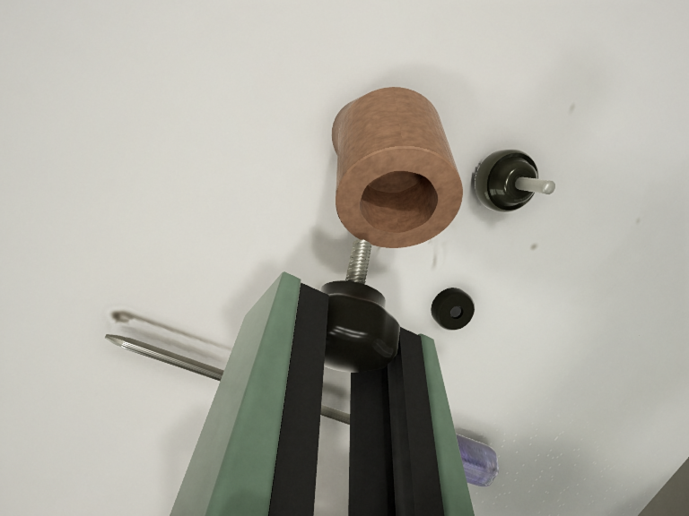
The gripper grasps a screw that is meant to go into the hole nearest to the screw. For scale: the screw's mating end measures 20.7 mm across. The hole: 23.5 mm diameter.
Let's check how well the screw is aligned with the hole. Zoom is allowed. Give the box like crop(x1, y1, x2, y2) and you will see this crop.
crop(170, 120, 510, 460)
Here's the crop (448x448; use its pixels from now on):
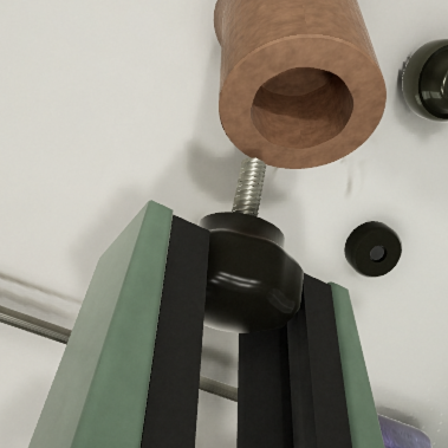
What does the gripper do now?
Swing the screw's back end 10.7° right and 10.6° to the near side, pivoting on its leading end. Shift the screw 12 mm right and 4 mm to the near side. Then slide it straight in.
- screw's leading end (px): (253, 165)
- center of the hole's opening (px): (301, 110)
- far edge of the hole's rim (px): (302, 148)
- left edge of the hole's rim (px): (250, 115)
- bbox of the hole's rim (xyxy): [251, 67, 353, 148]
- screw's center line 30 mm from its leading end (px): (229, 293)
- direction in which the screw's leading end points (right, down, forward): [0.17, -0.83, 0.53]
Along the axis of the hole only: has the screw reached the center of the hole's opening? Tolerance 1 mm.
no
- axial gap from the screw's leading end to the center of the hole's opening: 13 mm
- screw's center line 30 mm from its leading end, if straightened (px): (256, 280)
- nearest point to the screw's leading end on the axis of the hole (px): (306, 147)
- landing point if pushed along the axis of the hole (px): (252, 128)
